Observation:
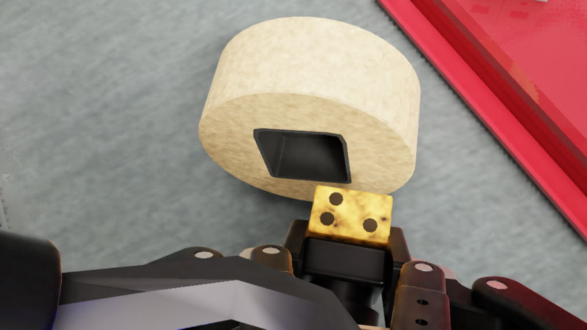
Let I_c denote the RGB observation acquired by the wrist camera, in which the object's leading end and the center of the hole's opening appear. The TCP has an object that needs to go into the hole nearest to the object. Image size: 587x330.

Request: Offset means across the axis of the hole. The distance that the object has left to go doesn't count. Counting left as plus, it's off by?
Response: -22 mm

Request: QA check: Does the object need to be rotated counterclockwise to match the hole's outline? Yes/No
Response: Yes

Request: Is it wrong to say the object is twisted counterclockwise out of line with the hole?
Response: Yes

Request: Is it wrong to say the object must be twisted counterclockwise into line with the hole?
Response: No
